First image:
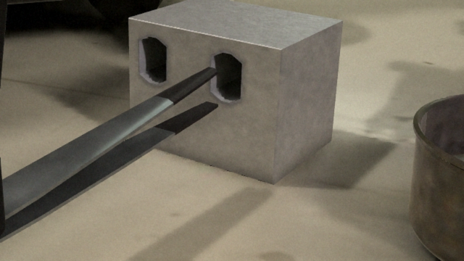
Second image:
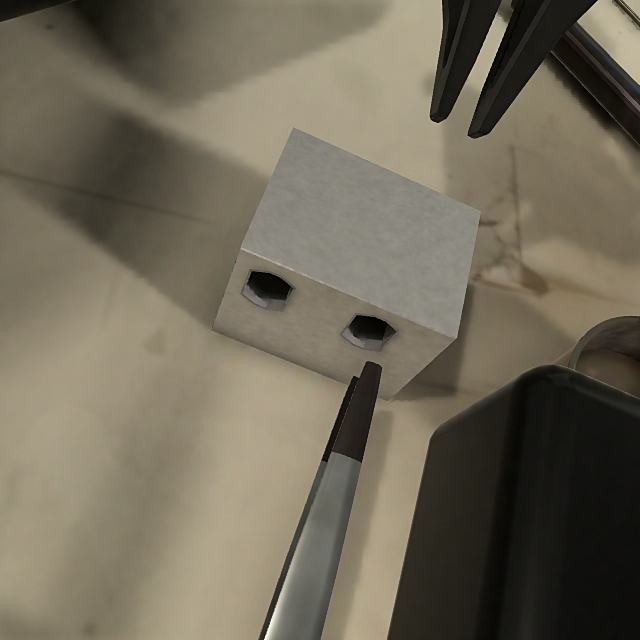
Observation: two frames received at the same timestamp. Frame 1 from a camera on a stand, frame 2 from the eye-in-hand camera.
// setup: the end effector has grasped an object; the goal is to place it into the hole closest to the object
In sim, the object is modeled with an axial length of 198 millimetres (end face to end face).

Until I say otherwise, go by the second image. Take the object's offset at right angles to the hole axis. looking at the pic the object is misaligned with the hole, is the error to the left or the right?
to the right
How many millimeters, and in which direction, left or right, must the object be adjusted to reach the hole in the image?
3 mm, left
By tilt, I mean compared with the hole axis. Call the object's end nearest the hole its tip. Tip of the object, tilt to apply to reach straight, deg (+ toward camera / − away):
-3°
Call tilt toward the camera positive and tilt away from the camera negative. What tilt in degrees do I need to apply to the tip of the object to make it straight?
-3°
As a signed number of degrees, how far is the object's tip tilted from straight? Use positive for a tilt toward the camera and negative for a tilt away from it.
+3°
